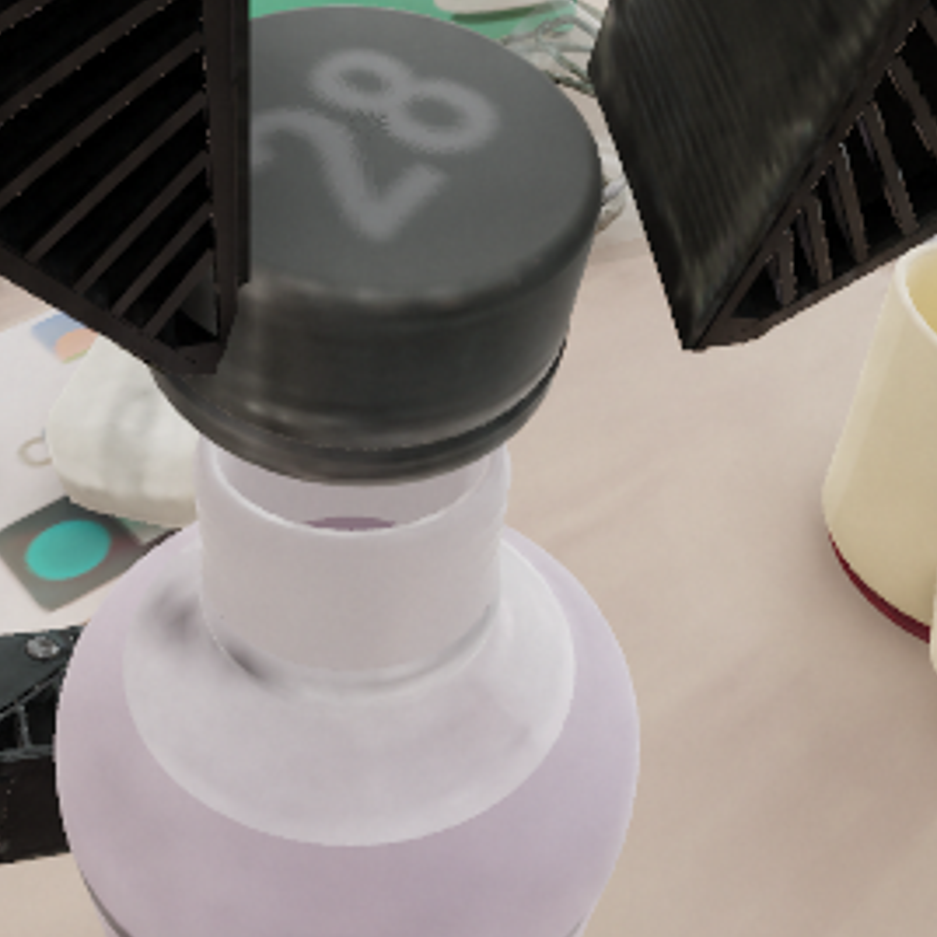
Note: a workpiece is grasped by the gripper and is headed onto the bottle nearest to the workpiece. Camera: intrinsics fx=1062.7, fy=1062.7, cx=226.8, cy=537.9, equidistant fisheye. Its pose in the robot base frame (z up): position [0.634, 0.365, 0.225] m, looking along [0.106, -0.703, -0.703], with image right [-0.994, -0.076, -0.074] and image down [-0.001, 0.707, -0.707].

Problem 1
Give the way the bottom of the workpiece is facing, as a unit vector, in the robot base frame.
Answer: [0.07, -0.27, -0.96]
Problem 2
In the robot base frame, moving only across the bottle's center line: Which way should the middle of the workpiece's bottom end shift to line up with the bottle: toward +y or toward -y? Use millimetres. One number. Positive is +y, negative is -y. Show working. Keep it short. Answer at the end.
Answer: Move to the right ≈ 0.1 mm, along [-1.00, 0.01, 0.00]
Move away from the viewer ≈ -0.6 mm, along [-0.01, -1.00, 0.00]
y: 0.1 × 0.01 + -0.6 × -1.0 = 0.6 mm
Answer: 0.6
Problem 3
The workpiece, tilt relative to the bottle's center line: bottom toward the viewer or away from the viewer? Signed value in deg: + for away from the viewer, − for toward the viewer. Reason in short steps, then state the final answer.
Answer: If it were straight, the workpiece would be seen about 57° from end-on
It's seen about 41° from end-on
Its upper end leans 57 - 41 = 16° toward the viewer, so its bottom points away from the viewer
Answer: 16
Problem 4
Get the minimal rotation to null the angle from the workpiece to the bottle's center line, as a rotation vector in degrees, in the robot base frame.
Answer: [16, 4, 0]
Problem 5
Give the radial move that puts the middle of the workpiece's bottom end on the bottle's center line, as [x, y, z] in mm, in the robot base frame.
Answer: [-0.1, 0.6, 0.0]
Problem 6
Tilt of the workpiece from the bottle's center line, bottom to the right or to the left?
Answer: Left
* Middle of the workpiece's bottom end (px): (350, 310)
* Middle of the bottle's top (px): (351, 433)
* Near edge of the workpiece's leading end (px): (345, 492)
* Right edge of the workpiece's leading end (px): (558, 323)
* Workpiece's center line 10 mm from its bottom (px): (360, 209)
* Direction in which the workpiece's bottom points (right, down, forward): [0.02, 0.48, 0.88]
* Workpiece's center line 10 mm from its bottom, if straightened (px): (348, 185)
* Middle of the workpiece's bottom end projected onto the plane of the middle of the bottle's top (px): (350, 429)
